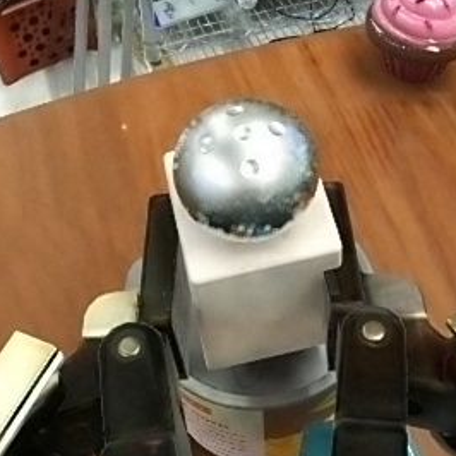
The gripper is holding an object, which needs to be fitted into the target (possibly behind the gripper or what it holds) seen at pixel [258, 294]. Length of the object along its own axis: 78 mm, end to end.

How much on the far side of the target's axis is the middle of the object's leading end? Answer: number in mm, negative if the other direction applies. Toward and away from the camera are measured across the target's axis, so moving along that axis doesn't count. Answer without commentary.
-3
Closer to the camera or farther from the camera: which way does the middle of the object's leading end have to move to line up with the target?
farther
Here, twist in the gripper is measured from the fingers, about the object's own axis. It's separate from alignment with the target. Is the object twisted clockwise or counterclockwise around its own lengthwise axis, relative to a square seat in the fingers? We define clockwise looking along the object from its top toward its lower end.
counterclockwise
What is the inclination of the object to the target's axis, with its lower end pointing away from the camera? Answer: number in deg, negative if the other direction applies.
11.2
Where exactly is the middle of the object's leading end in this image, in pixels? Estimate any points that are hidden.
x=258, y=295
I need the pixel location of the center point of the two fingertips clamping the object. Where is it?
x=248, y=216
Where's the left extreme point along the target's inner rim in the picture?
x=151, y=302
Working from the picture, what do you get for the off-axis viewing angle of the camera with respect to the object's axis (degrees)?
19.3
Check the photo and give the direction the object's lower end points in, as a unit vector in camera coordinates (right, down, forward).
[0.06, 0.31, 0.95]
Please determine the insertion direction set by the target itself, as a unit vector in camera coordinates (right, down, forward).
[0.06, 0.49, 0.87]
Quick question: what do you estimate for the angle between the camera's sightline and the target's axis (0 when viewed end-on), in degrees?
30.5
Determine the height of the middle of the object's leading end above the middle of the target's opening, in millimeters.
4
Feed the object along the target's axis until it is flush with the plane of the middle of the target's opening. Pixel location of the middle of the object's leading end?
x=259, y=303
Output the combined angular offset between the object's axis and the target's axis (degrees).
11.2
